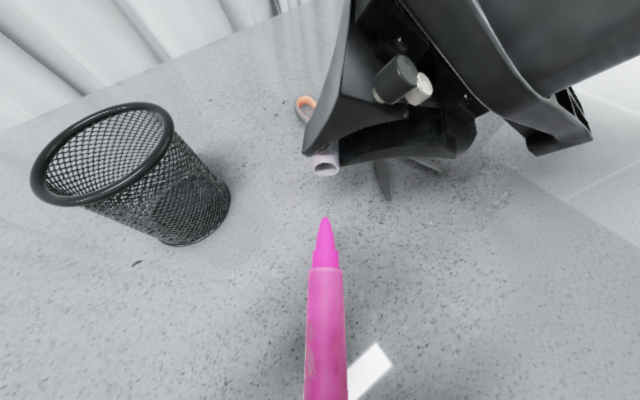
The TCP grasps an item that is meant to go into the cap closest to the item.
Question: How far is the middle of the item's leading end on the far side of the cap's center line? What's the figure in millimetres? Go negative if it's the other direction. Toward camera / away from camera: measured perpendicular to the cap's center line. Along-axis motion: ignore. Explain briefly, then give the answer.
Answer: Leading end at [325, 216], cap at [325, 169]
Gap along the axis ≈ 30.0 mm
Pushed straight in, it lands at [325, 166]
Its miss has a component of 3.3 px towards the camera
Scale that way ≈ 1.04 px/mm
Offset = 3.3 / 1.04 = 3.2 mm
Answer: -3.2
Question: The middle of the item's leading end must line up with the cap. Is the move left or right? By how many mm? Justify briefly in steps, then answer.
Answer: Leading end at [325, 216], cap at [325, 169]
Gap along the axis ≈ 30.0 mm
Pushed straight in, it lands at [325, 166]
Its miss has a component of 0.5 px left
Scale that way ≈ 1.79 px/mm
Offset = 0.5 / 1.79 = 0.3 mm
Answer: Right, 0.3 mm
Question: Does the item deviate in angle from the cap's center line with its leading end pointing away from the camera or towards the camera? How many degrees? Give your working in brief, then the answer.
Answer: If it were straight, the item would be seen about 68° from end-on
It's seen about 66° from end-on
Its back end leans 68 - 66 = 2° towards the camera, so its leading end points away from the camera
Answer: Away, 2°
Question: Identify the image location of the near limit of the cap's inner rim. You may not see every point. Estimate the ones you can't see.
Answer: [325, 162]
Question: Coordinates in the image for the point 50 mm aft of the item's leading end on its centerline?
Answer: [325, 339]
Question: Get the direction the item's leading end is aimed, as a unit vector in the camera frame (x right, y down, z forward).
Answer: [0.01, -0.88, 0.47]
